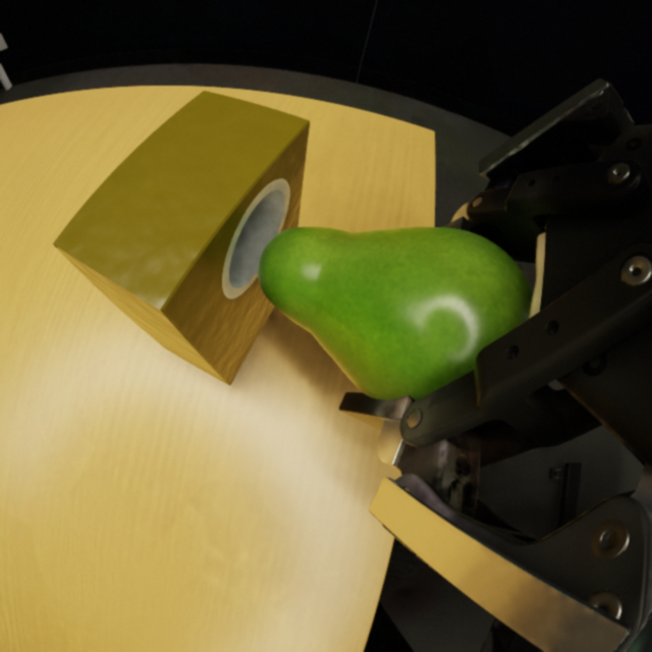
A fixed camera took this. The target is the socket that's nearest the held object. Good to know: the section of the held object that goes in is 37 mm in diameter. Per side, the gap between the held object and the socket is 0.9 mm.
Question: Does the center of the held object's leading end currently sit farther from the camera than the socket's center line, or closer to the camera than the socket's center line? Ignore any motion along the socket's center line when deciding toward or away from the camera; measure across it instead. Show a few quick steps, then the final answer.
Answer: Leading end at (265, 256), socket at (258, 239)
Gap along the axis ≈ 4.1 mm
Pushed straight in, it lands at (255, 252)
Its miss has a component of 2.9 px farther from the camera
Scale that way ≈ 0.84 px/mm
Offset = 2.9 / 0.84 = 3.5 mm
=> Farther
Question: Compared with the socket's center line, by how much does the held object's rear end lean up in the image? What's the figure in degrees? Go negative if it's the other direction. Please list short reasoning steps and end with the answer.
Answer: Leading end at (265, 256)
50 mm back along its center line: (394, 308)
If it were straight, that would be at (389, 317)
The difference has a component of 9.8 px up in the image
At about 2.87 px/mm, that's 9.8 / 2.87 = 3.4 mm
Its rear end leans asin(3.4 / 50) = 4° that way, so its leading end points down in the image
=> 4
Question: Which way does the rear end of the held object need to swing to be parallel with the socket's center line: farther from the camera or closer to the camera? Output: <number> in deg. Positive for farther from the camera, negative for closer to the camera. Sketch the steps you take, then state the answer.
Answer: If it were straight, the held object would be seen about 74° from end-on
It's seen about 67° from end-on
Its rear end leans 74 - 67 = 7° closer to the camera, so its leading end points farther from the camera
=> 7
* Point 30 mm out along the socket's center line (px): (333, 275)
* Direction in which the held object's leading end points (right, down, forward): [-0.91, -0.39, 0.16]
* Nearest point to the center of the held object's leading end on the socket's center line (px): (268, 244)
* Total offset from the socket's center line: 5.8 mm
